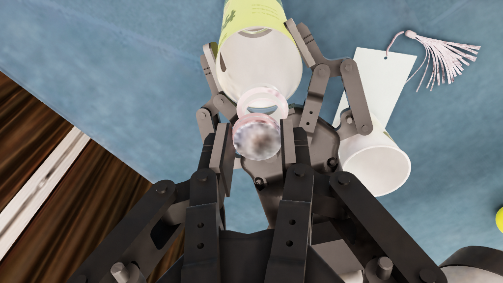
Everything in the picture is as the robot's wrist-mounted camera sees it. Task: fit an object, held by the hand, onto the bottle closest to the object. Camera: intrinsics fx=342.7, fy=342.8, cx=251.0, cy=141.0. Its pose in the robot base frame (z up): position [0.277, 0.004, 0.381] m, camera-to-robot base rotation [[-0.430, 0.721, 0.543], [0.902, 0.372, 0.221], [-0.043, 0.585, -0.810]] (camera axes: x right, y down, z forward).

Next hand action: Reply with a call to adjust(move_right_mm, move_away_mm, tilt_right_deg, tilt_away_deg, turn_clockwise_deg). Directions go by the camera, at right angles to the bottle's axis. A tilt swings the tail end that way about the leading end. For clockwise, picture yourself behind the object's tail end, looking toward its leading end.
adjust(3.1, -6.8, 1, 0, 0)

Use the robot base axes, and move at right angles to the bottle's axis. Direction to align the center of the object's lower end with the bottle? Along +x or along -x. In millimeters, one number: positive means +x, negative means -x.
-7.5

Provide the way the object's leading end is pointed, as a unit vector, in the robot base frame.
[-0.01, 0.01, -1.00]

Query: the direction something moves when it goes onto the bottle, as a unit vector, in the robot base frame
[0.00, 0.00, -1.00]

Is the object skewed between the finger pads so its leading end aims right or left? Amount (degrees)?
0.2° right
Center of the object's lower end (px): [256, 133]
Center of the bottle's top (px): [263, 116]
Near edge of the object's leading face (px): [257, 112]
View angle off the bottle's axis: 31.7°
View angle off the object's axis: 35.0°
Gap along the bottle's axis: 7.4 mm
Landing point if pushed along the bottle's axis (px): [257, 126]
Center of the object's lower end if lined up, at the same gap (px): [262, 123]
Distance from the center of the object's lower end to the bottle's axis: 7.5 mm
